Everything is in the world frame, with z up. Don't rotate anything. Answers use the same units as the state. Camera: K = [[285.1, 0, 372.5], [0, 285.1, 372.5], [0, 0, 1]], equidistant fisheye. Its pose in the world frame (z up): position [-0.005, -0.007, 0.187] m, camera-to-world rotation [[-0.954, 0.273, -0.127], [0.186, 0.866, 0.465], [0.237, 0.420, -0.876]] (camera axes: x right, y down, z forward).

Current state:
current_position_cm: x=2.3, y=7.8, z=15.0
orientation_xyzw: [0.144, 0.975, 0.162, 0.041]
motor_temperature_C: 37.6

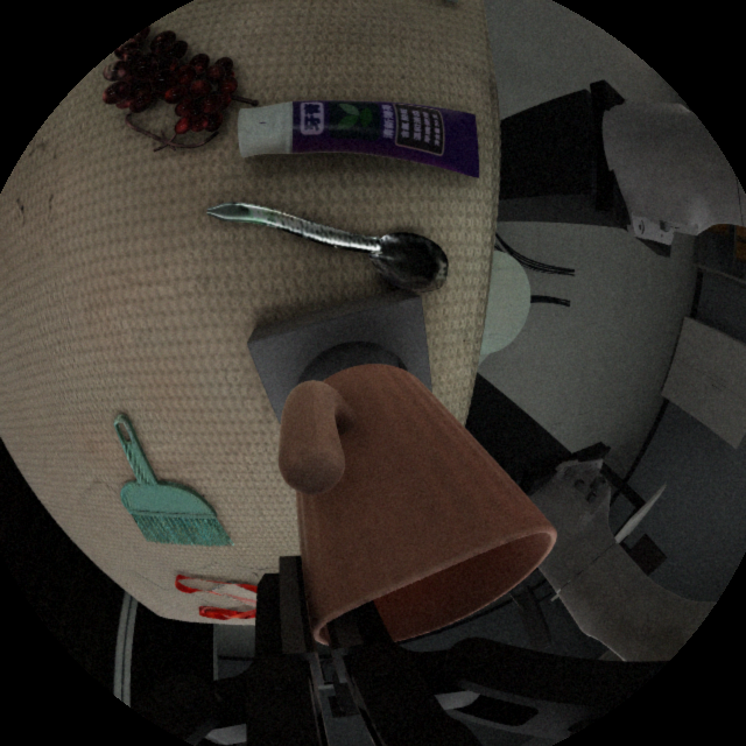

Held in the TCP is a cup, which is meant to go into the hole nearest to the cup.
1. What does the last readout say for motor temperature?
37.6 C

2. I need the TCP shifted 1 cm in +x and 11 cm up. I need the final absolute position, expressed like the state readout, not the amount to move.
x=3.3, y=7.8, z=26.0
